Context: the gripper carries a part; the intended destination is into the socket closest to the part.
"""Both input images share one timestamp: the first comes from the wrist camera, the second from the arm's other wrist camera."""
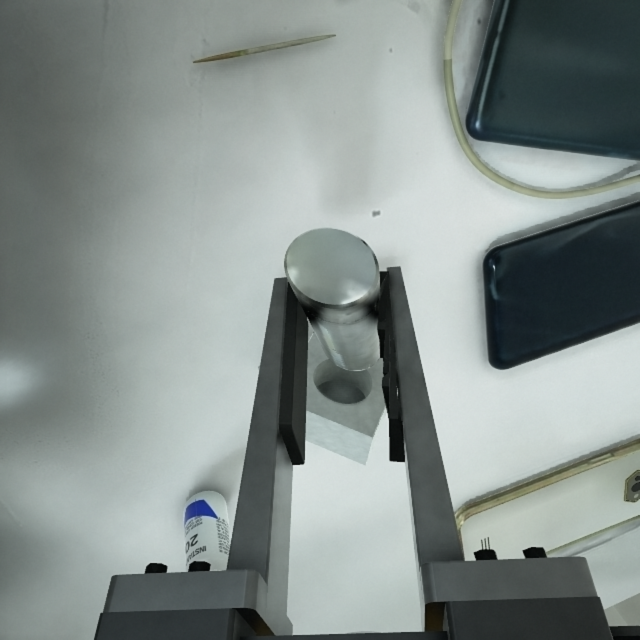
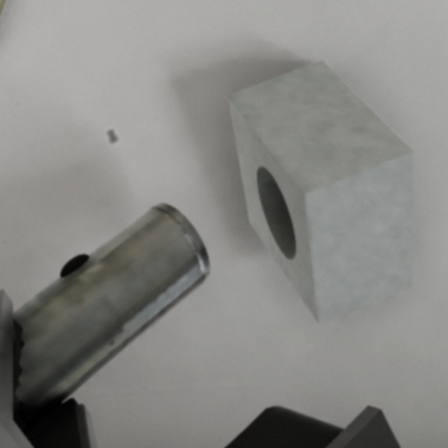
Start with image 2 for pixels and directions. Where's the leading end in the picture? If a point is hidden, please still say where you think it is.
(182, 243)

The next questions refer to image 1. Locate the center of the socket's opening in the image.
(342, 380)

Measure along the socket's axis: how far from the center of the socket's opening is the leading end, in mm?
24 mm

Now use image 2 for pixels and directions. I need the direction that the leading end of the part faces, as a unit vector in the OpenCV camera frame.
[0.72, -0.58, 0.38]

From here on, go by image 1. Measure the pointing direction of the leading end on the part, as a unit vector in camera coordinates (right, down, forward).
[0.10, 0.30, 0.95]

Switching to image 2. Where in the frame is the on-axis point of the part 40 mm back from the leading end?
(48, 345)

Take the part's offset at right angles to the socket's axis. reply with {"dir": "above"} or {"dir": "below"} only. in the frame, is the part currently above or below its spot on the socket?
{"dir": "above"}

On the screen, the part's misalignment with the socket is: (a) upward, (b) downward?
(a) upward

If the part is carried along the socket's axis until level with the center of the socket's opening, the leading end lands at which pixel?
(273, 207)

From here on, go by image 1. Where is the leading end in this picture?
(351, 345)

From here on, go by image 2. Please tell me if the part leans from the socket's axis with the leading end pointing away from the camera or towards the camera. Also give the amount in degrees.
away, 17°

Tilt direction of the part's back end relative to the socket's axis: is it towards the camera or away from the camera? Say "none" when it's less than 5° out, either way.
towards

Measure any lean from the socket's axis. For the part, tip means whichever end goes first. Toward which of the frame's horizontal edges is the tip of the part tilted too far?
Toward the top edge

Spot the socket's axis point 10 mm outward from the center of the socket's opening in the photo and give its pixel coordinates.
(237, 229)

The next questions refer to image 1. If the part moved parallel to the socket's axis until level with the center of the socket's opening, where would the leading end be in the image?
(346, 379)

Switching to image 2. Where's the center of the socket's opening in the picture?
(276, 214)

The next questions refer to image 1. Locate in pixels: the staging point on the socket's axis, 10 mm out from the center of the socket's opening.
(344, 366)

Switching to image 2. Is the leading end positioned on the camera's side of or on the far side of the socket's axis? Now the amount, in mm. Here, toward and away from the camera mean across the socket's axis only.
0 mm

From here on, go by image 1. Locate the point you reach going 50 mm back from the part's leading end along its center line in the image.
(344, 301)

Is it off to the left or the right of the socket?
right

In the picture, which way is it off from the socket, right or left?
right
